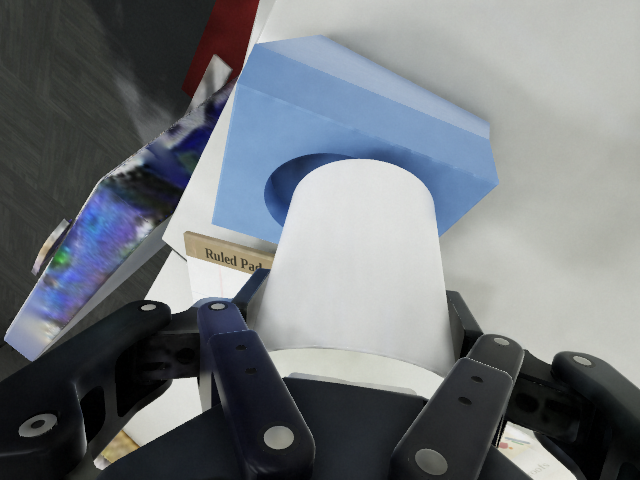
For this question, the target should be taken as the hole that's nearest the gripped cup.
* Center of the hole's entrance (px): (331,206)
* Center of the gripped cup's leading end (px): (361,211)
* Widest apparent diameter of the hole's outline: 137 px
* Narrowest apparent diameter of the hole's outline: 91 px
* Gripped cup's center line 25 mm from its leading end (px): (357,255)
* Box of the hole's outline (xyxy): [264, 153, 400, 245]
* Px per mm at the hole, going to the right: 2.0
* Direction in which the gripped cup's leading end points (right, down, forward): [0.13, -0.80, 0.59]
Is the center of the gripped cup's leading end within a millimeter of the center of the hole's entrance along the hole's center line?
No
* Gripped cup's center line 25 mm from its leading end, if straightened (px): (358,255)
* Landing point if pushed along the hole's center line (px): (362,195)
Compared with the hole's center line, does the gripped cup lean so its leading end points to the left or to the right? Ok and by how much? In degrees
1° right
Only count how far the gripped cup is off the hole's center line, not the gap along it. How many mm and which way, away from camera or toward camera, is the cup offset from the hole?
10 mm toward the camera.
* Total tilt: 1°
